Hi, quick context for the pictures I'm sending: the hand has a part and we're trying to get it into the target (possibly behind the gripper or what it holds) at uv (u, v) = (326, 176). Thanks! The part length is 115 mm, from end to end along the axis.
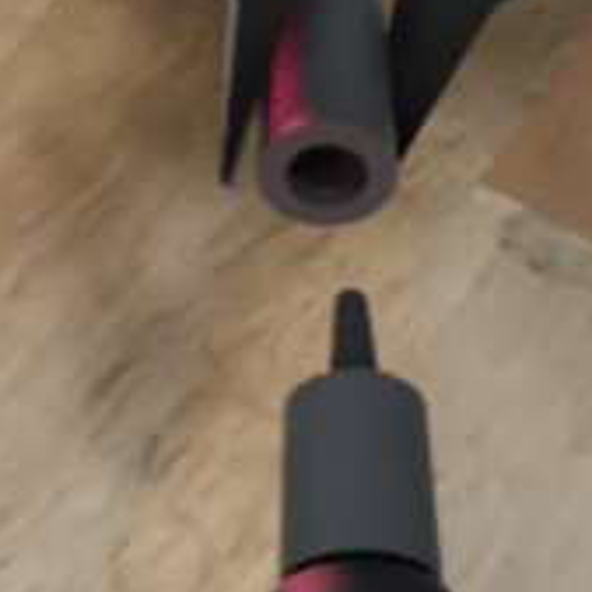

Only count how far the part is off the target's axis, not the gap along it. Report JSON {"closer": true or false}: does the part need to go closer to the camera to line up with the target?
{"closer": false}
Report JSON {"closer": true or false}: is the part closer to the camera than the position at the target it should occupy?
{"closer": true}
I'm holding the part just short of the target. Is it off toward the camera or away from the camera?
It's off toward the camera.
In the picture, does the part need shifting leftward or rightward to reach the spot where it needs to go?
It needs shifting leftward.
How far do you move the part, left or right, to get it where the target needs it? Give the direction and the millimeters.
2.1 mm left
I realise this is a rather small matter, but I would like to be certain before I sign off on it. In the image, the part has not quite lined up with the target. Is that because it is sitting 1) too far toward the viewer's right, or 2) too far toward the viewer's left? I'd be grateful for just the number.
1
